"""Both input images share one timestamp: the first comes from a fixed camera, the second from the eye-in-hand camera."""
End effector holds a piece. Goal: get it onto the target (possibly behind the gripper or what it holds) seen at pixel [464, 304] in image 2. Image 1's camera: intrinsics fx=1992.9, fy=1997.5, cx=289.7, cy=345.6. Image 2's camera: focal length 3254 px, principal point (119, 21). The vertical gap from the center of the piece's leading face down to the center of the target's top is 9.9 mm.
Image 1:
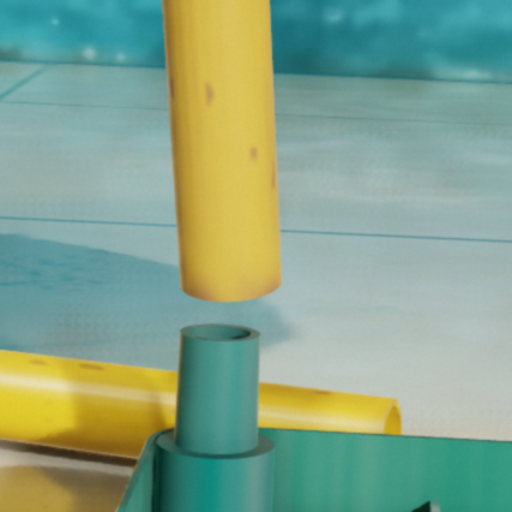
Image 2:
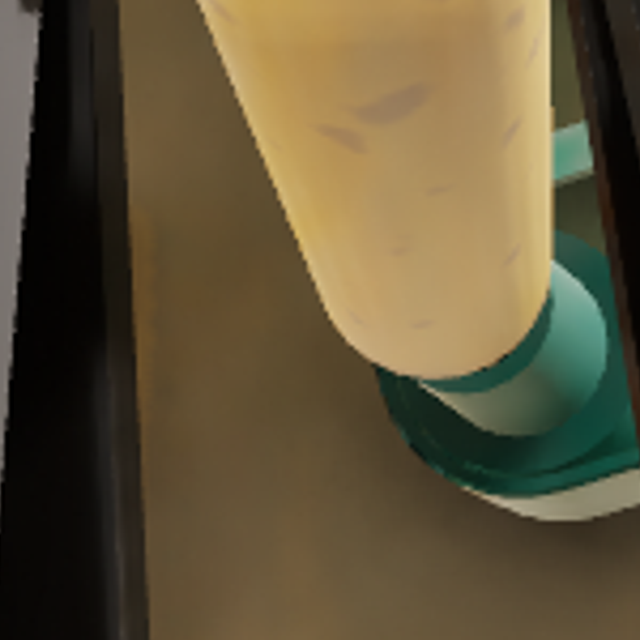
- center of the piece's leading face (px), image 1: (231, 282)
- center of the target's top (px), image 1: (219, 332)
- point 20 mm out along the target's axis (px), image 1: (223, 229)
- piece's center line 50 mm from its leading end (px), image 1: (217, 26)
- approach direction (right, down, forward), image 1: [-0.05, 0.97, 0.22]
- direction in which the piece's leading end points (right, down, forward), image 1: [0.04, 0.92, 0.40]
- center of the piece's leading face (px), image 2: (433, 262)
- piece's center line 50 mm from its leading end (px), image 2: (407, 133)
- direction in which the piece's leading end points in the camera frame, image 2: [0.13, 0.25, 0.96]
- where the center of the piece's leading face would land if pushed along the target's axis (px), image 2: (461, 284)
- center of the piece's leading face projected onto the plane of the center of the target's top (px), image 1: (229, 333)
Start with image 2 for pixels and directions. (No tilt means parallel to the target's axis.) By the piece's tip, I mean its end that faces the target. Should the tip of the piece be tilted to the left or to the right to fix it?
The tip should be tilted to the right.
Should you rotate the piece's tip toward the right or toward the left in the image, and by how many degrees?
Toward the right, 12°
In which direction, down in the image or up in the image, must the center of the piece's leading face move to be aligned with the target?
down
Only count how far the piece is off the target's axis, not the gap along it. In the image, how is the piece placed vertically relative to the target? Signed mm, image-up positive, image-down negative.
+1.8 mm
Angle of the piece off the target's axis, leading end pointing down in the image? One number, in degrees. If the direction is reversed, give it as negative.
-1
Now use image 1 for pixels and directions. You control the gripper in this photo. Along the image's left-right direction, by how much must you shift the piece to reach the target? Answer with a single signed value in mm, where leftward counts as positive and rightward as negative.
+1.8 mm
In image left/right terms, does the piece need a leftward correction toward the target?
Yes
